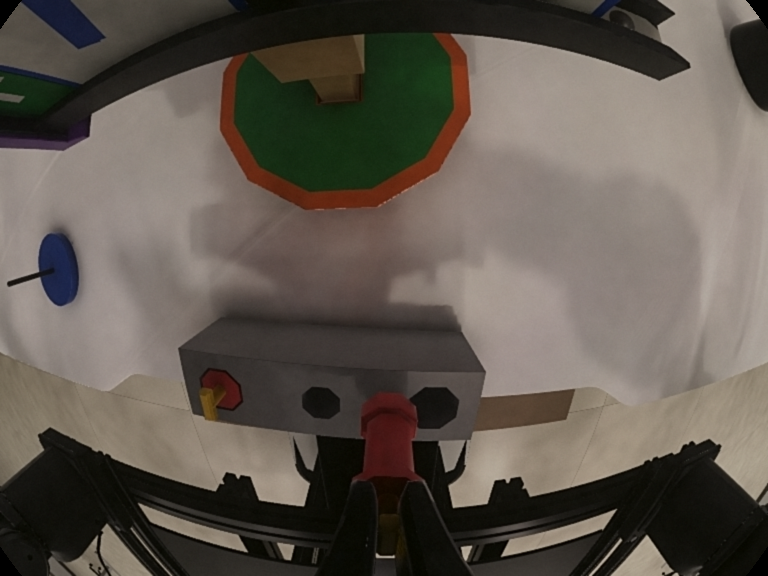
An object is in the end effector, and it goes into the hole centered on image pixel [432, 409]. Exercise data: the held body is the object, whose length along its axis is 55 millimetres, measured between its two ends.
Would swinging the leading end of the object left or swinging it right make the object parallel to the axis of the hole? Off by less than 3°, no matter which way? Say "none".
none
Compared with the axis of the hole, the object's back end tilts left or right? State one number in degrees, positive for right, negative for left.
-1
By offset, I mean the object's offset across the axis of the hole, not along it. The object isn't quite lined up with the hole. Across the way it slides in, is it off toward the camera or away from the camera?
toward
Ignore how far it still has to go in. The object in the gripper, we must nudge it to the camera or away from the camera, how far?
Away from the camera, 10.7 mm.
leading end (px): (388, 412)
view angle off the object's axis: 37°
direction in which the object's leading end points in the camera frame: [0.01, -0.24, 0.97]
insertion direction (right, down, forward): [0.00, -0.24, 0.97]
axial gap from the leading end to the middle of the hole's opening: 13.3 mm
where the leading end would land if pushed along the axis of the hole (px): (388, 393)
